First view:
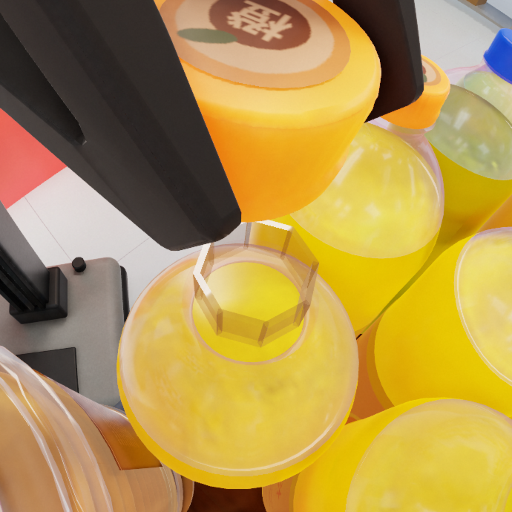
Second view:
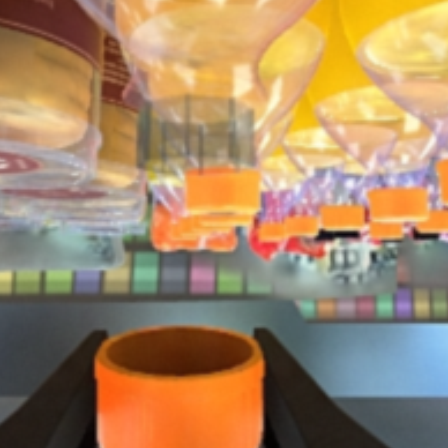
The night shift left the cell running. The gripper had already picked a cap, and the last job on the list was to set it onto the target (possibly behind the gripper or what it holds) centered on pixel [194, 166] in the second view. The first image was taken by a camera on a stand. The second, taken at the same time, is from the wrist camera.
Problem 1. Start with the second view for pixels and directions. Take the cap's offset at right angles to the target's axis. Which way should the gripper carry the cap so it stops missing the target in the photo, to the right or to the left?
It should carry it to the right.
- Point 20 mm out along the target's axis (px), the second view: (194, 261)
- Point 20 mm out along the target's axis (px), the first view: (269, 210)
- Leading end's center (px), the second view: (180, 348)

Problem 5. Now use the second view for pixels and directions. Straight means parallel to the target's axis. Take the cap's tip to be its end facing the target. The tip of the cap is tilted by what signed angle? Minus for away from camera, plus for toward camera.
+8°
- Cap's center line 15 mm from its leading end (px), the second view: (180, 433)
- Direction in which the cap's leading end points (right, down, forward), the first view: [-0.24, 0.31, 0.92]

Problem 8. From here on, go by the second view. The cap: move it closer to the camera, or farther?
Farther

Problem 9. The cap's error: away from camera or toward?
Toward the camera.
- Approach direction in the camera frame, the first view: [-0.13, 0.40, 0.91]
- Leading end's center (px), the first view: (231, 121)
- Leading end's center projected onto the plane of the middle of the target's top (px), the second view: (182, 160)
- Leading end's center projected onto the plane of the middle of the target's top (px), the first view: (223, 252)

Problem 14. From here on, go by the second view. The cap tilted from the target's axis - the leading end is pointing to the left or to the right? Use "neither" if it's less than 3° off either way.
neither
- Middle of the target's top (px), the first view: (257, 267)
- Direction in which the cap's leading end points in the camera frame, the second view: [0.00, -0.99, 0.11]
